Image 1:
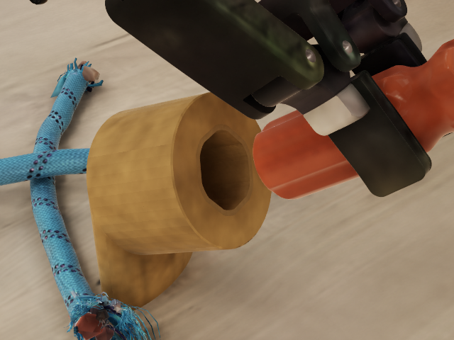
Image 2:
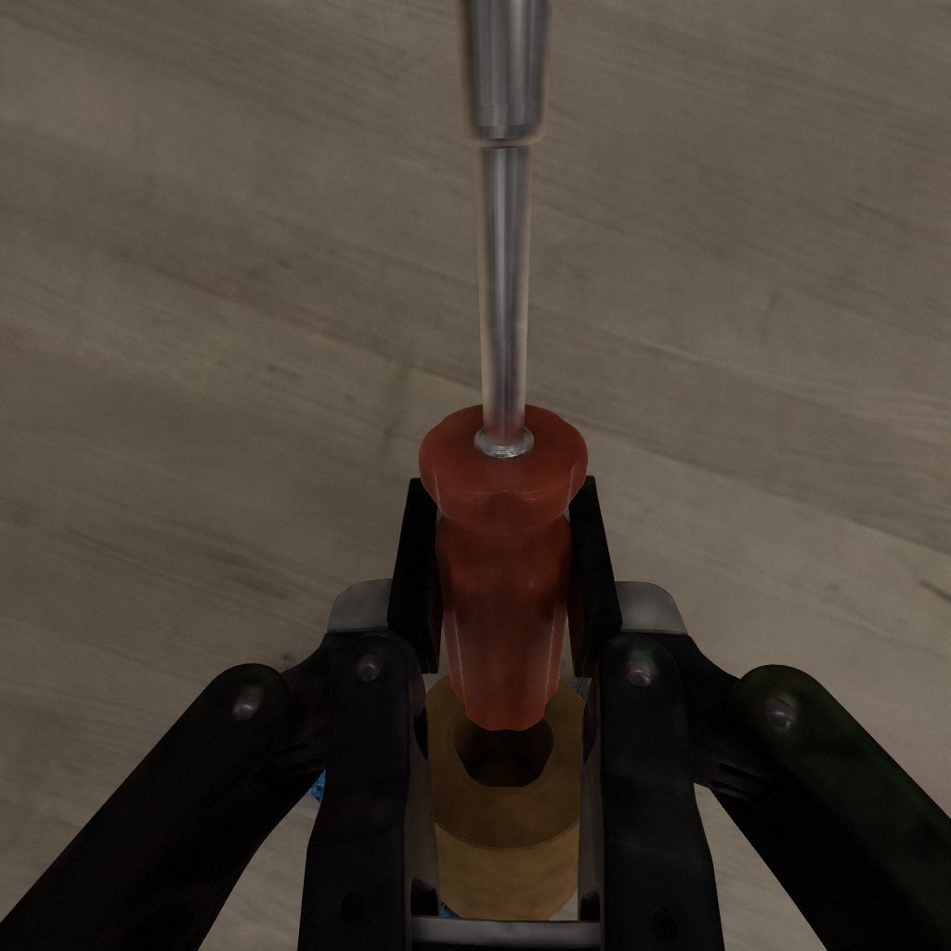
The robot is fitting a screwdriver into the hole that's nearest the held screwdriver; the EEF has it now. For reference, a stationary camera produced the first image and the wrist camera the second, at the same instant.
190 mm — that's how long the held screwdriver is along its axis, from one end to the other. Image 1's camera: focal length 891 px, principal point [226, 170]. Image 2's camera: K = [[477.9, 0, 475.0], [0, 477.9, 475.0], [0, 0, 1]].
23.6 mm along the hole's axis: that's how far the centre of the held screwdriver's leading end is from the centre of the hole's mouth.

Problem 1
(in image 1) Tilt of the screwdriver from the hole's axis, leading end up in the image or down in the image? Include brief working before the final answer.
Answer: Leading end at [275, 163]
50 mm back along its center line: [385, 119]
If it were straight, that would be at [397, 146]
The difference has a component of 28.9 px up in the image
At about 3.03 px/mm, that's 28.9 / 3.03 = 9.5 mm
Its rear end leans asin(9.5 / 50) = 11° that way, so its leading end points down in the image
So: Down

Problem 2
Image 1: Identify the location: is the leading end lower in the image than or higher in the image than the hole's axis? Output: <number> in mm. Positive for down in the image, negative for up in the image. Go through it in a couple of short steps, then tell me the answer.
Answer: Leading end at [275, 163], hole at [225, 169]
Gap along the axis ≈ 23.6 mm
Pushed straight in, it lands at [225, 170]
Its miss has a component of 0.5 px down in the image
Scale that way ≈ 2.61 px/mm
Offset = 0.5 / 2.61 = 0.2 mm
So: 0.2

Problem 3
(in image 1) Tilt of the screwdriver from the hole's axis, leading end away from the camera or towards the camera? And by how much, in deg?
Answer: Away, 4°

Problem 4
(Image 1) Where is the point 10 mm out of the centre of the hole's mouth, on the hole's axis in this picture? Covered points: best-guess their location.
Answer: [246, 167]

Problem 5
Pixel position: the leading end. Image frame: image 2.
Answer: [504, 684]

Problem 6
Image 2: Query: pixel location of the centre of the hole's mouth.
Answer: [503, 737]

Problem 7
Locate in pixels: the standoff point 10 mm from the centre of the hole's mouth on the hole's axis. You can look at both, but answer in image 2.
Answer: [503, 716]

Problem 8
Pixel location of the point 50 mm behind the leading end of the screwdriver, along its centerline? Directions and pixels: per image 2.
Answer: [503, 571]

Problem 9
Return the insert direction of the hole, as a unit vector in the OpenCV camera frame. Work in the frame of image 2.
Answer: [0.02, 0.89, 0.46]

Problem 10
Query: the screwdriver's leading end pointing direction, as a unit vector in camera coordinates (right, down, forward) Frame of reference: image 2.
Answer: [0.04, 0.77, 0.63]

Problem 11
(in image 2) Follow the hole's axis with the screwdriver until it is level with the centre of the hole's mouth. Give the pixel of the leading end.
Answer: [503, 736]

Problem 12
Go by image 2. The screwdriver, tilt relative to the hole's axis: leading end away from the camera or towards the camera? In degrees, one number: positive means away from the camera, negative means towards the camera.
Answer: 12
